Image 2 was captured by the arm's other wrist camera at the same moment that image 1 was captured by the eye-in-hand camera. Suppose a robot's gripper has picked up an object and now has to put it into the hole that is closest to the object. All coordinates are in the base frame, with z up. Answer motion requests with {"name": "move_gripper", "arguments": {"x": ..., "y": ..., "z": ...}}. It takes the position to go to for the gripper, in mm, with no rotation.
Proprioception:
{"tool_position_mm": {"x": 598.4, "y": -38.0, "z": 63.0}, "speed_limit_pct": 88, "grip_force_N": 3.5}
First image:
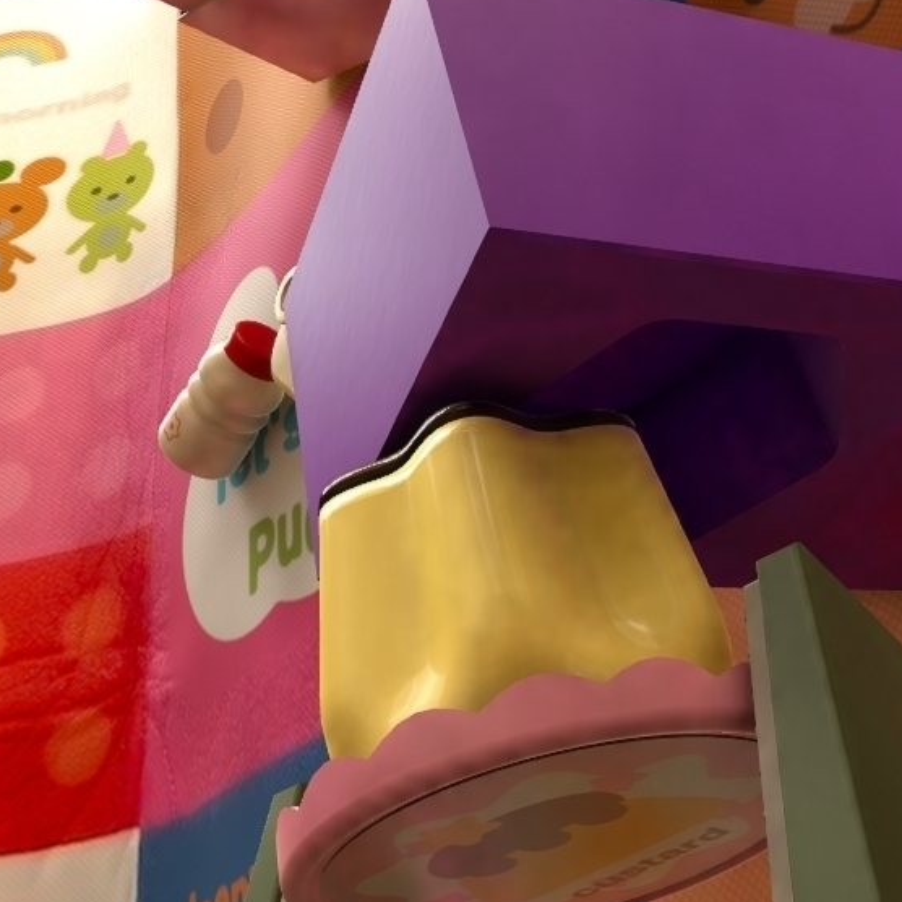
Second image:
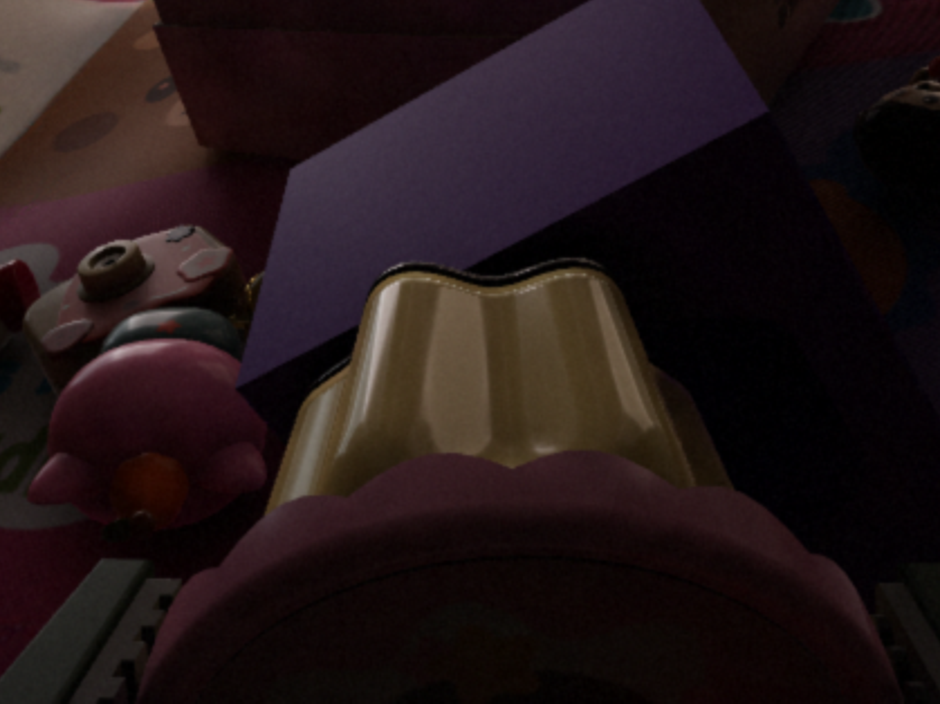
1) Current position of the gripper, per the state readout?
{"x": 598.4, "y": -38.0, "z": 63.0}
